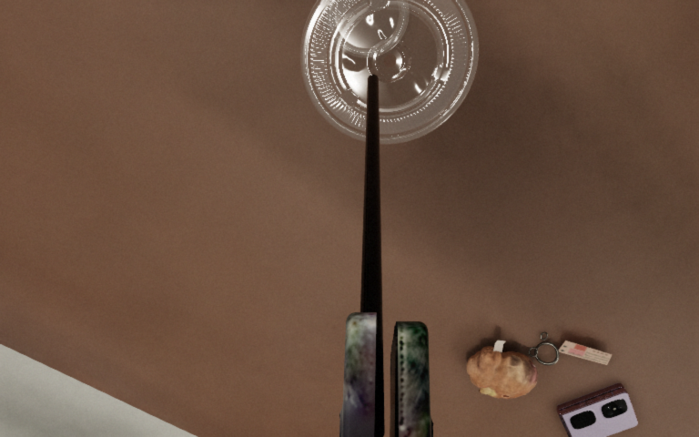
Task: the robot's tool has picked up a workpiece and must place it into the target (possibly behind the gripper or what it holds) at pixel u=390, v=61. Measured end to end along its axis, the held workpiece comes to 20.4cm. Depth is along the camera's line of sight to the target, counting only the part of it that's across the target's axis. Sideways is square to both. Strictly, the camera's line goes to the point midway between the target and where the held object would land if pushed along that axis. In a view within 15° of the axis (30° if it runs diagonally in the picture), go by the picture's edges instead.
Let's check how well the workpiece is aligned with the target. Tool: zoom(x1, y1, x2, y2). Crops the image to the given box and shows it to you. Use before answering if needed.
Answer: zoom(210, 0, 580, 370)
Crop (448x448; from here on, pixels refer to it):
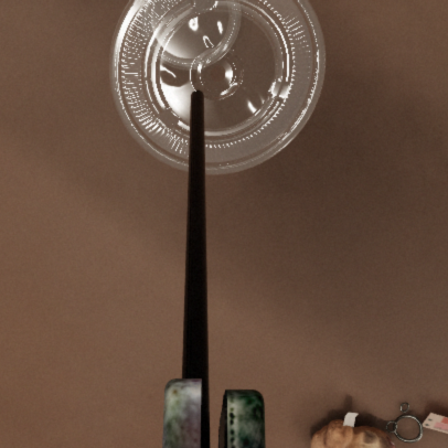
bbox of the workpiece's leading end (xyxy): [190, 89, 204, 102]
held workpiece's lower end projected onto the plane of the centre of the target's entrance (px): (191, 80)
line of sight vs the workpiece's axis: 20.0°

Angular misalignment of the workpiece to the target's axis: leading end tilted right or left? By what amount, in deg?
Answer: right, 6.9°
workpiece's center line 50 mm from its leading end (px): (197, 144)
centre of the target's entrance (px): (218, 74)

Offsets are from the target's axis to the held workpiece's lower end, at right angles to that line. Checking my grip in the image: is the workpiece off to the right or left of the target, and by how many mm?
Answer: Left, 12.3 mm
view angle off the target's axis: 16.5°
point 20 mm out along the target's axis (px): (224, 86)
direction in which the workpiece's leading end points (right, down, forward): [0.04, -0.57, 0.82]
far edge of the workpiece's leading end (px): (199, 102)

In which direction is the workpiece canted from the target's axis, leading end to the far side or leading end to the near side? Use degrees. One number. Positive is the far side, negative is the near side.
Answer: -0.9
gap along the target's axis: 26.3 mm
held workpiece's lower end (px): (197, 96)
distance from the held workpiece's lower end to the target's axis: 12.7 mm
